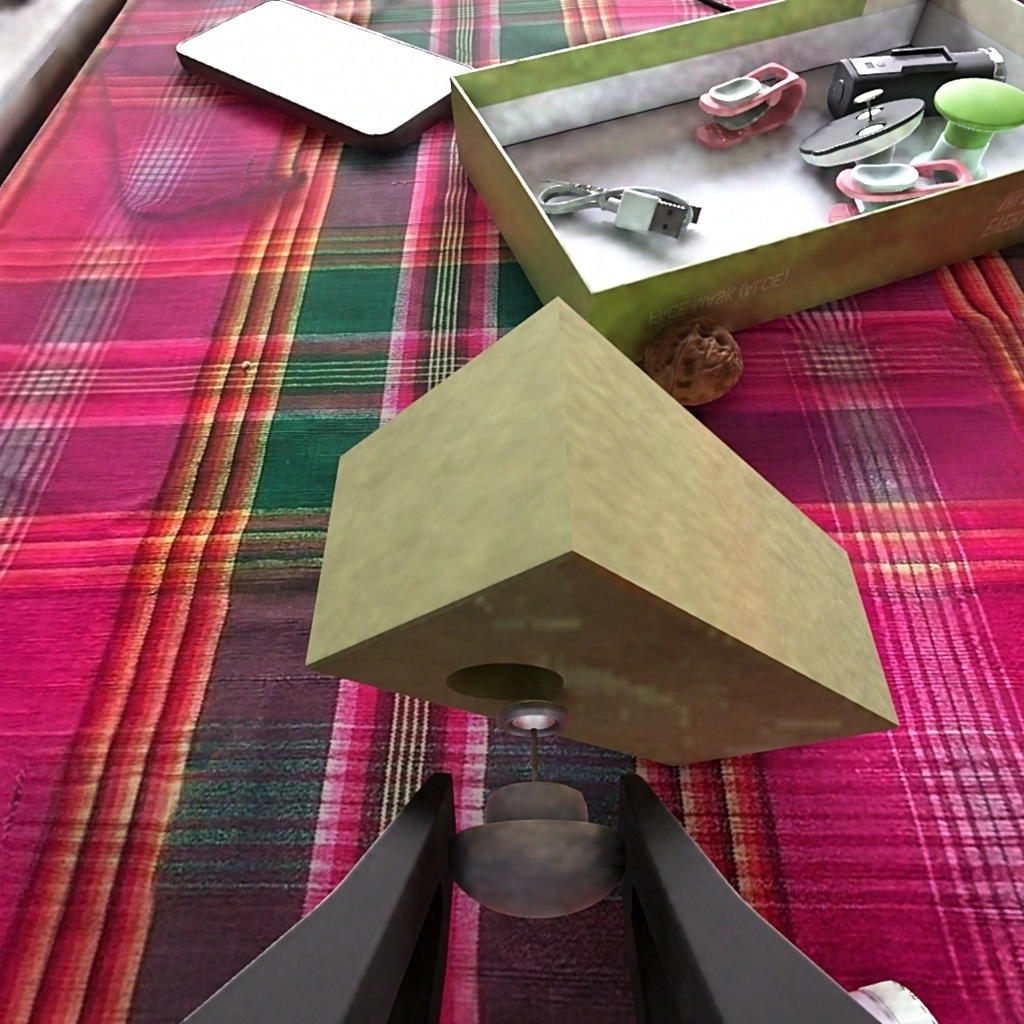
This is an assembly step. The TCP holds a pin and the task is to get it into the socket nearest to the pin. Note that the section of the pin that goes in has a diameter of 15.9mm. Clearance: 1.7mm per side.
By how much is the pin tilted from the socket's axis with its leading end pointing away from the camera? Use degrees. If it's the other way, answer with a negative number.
5
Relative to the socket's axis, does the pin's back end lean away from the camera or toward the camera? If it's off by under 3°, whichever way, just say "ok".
toward
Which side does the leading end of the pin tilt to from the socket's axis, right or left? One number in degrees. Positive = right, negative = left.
0
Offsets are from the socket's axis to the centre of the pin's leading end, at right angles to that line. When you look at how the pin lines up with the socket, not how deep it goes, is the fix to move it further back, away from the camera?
No
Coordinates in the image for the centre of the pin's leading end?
(533, 709)
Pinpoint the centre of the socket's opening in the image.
(504, 682)
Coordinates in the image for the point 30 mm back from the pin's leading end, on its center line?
(538, 915)
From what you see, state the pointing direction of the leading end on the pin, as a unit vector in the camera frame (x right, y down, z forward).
[-0.01, -0.80, 0.60]
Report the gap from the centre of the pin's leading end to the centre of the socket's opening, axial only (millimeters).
2.6 mm
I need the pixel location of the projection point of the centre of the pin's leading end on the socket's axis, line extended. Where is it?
(504, 698)
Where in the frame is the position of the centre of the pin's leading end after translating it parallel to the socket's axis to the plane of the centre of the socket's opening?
(533, 694)
